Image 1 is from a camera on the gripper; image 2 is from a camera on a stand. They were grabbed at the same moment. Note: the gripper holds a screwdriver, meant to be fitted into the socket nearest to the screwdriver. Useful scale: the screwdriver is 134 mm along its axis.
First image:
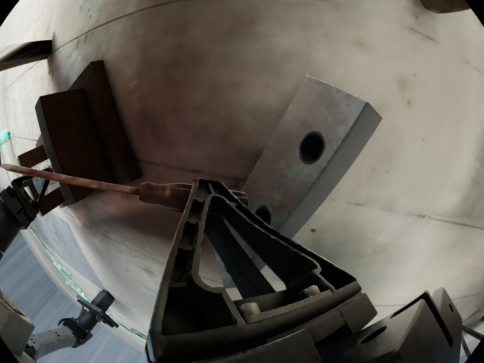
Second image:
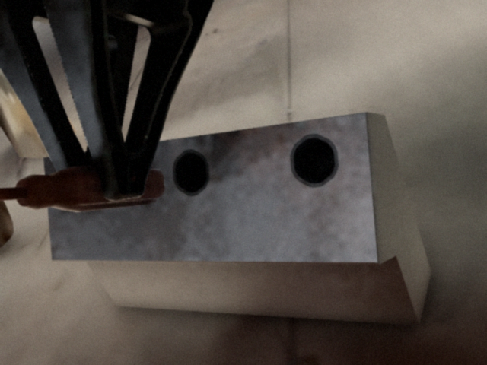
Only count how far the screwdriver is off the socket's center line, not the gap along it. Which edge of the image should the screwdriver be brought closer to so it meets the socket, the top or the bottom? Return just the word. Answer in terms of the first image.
bottom

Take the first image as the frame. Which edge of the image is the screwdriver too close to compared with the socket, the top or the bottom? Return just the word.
top

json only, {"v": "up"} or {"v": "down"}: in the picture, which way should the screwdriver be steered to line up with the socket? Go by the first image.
{"v": "down"}

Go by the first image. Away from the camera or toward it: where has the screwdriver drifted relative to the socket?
Toward it
